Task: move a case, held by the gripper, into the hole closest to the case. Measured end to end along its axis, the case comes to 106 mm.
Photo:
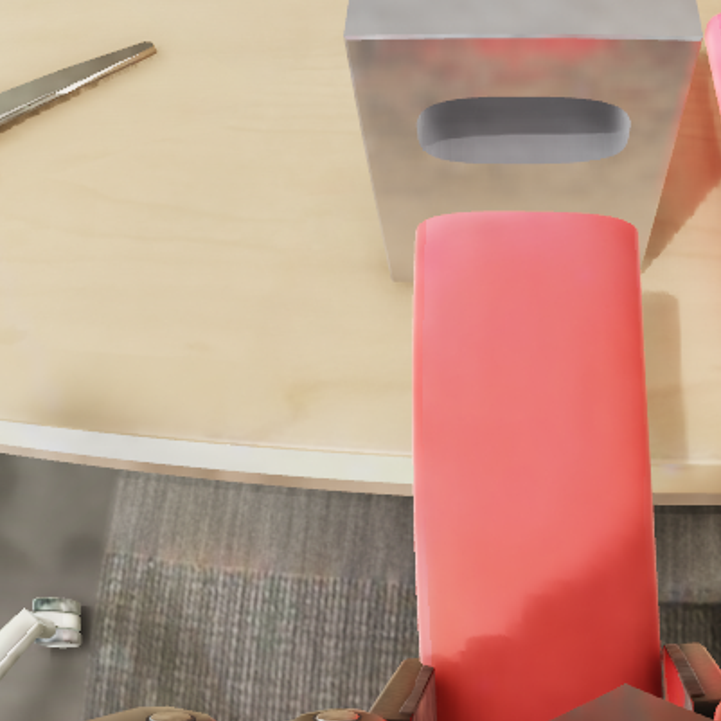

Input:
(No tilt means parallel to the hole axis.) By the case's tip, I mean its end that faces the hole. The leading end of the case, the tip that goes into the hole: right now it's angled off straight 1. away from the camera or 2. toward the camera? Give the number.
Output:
1

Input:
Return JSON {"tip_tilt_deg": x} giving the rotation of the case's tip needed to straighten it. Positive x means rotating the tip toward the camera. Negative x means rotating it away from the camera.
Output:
{"tip_tilt_deg": 2.2}

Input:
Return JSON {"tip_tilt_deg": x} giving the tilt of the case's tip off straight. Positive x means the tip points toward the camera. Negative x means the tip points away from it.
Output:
{"tip_tilt_deg": -2.2}

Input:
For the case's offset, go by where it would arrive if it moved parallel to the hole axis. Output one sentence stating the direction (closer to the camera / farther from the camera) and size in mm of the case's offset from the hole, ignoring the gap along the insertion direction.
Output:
The case is 9.8 mm closer to the camera.

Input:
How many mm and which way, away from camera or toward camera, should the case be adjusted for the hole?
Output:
9.8 mm away from the camera.
